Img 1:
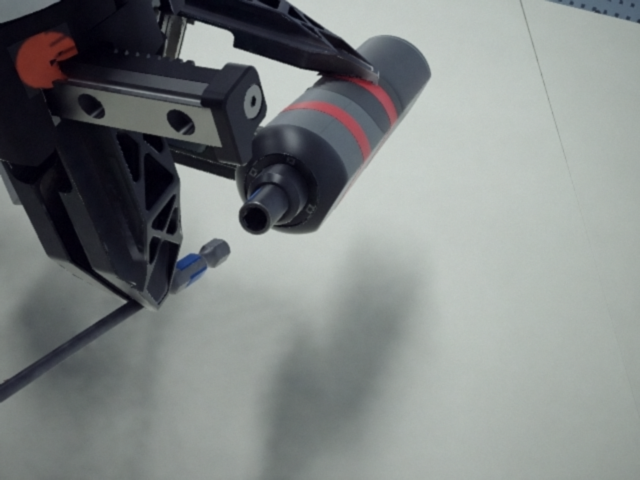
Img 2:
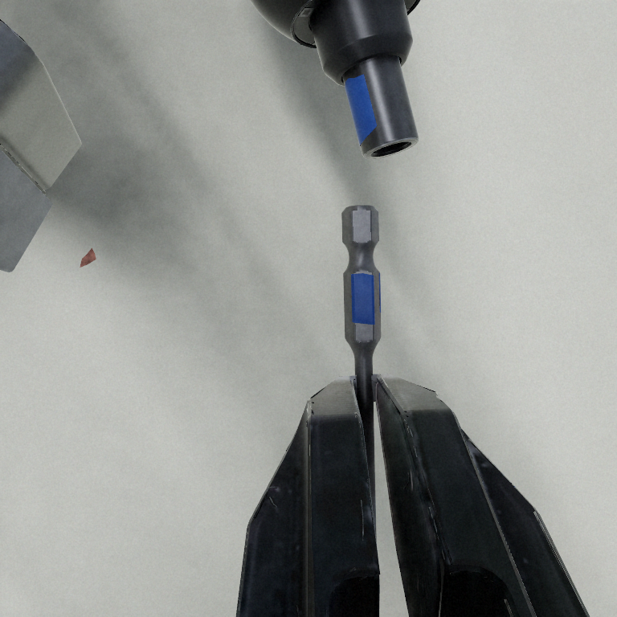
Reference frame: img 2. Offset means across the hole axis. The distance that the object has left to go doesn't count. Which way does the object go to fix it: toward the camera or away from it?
Toward the camera, 6 mm.
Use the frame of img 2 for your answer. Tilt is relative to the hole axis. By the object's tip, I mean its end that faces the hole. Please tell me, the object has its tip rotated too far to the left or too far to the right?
Too far to the right.
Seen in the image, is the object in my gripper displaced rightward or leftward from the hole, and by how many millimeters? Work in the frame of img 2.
Leftward, 8 mm
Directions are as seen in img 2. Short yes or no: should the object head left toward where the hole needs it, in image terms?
No
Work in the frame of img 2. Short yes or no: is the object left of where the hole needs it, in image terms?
Yes
